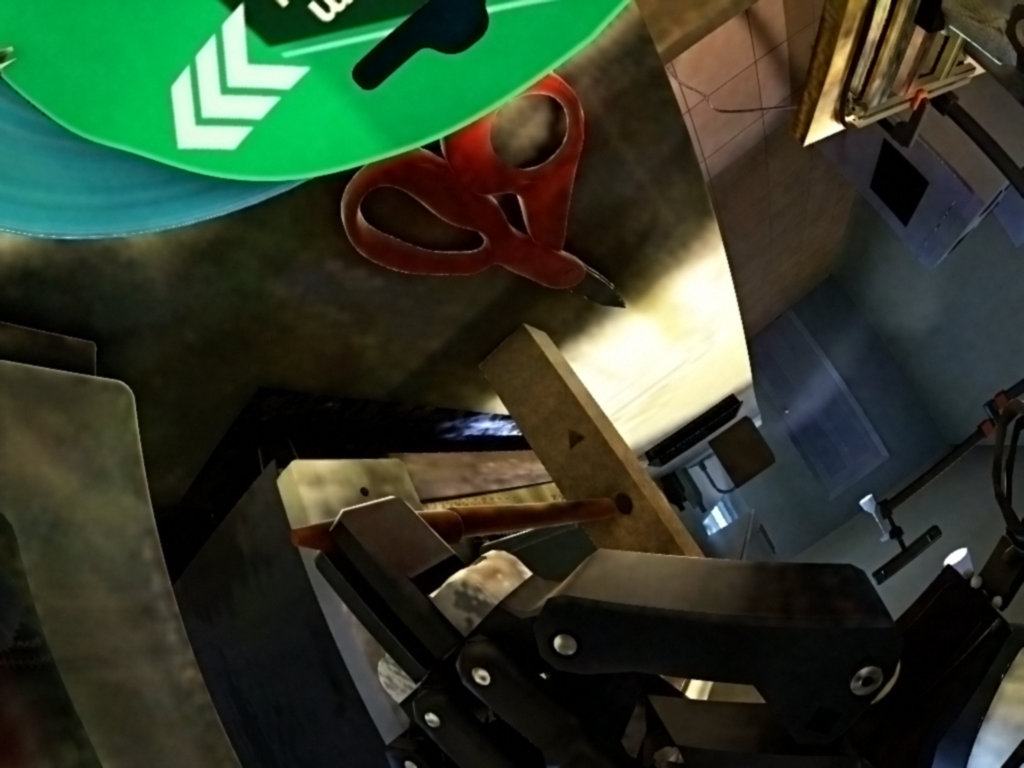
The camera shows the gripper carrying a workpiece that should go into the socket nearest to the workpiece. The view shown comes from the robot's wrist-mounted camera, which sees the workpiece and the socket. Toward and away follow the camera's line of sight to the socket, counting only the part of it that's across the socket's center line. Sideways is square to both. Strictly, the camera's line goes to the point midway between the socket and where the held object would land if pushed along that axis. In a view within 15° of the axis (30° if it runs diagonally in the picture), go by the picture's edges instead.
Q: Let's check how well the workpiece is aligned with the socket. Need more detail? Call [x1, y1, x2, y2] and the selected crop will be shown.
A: [570, 450, 670, 550]
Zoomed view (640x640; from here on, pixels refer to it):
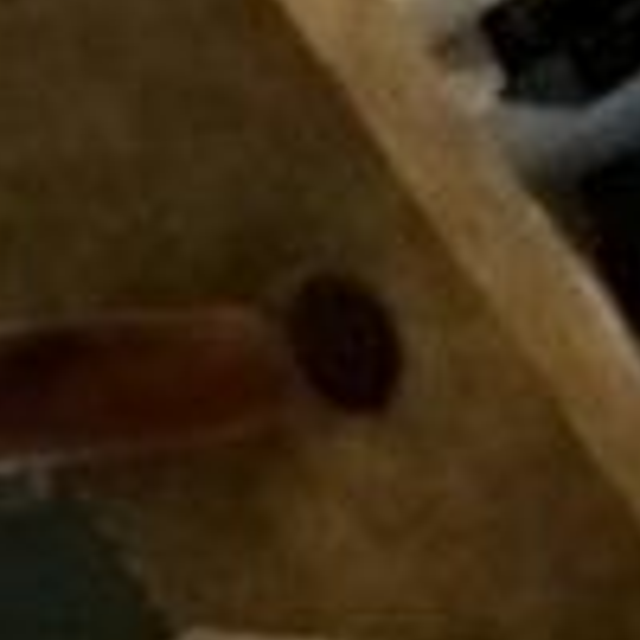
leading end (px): (246, 371)
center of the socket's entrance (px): (320, 352)
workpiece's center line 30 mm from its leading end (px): (48, 398)
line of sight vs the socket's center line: 19°
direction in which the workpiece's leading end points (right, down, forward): [0.59, 0.17, 0.79]
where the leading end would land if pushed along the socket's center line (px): (260, 365)
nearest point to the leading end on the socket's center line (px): (307, 358)
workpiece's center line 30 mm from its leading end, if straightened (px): (91, 434)
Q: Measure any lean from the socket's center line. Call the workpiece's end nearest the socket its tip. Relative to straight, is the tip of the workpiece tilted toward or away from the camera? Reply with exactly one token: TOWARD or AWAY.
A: TOWARD
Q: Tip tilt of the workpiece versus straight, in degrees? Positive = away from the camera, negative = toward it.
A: -4°
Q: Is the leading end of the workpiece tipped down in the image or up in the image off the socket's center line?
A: down
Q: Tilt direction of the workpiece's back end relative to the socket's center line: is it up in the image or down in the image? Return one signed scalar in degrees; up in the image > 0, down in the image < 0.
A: +6
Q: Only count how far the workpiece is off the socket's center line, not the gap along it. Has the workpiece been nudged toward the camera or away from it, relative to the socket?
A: Away from it
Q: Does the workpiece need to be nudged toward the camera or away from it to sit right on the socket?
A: Toward it
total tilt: 7°
